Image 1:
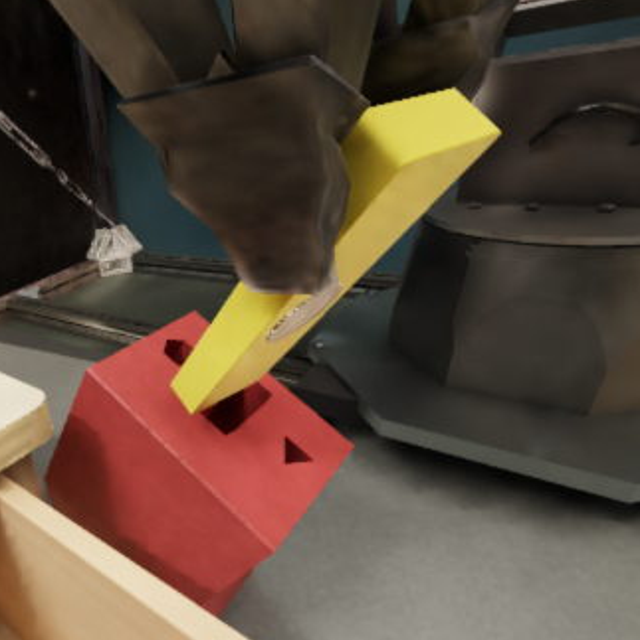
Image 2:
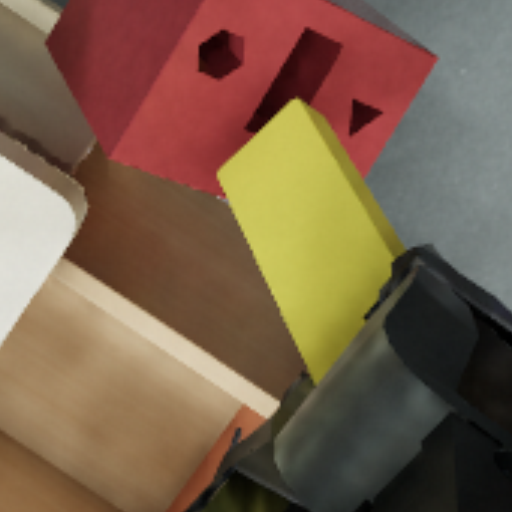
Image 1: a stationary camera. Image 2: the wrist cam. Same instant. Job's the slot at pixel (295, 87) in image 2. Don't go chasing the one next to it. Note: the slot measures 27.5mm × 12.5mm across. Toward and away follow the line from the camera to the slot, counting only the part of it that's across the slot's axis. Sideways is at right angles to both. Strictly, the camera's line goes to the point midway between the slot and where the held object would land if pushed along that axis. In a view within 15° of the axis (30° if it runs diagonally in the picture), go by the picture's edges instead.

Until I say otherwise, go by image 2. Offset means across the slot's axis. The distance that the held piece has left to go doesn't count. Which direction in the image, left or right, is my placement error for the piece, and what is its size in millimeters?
Left, 12.6 mm
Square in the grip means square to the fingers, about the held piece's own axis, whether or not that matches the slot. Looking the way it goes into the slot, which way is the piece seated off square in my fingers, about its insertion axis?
Clockwise
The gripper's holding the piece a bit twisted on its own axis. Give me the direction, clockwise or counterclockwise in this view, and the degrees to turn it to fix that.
Counterclockwise, 10.6°
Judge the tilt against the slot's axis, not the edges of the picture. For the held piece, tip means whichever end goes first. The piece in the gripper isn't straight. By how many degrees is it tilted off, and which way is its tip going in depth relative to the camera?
9.3°, tip toward the camera
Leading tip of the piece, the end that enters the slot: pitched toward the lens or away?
Toward the lens
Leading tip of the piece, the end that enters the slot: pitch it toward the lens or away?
Away
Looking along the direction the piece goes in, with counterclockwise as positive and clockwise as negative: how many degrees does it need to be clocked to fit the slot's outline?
10.3°
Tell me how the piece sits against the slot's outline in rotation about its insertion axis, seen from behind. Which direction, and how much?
Clockwise, 10.3 degrees
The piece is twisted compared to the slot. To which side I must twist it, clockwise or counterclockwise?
Counterclockwise
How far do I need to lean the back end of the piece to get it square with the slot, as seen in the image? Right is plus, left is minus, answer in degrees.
9.3°
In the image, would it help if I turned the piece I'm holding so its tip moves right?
No
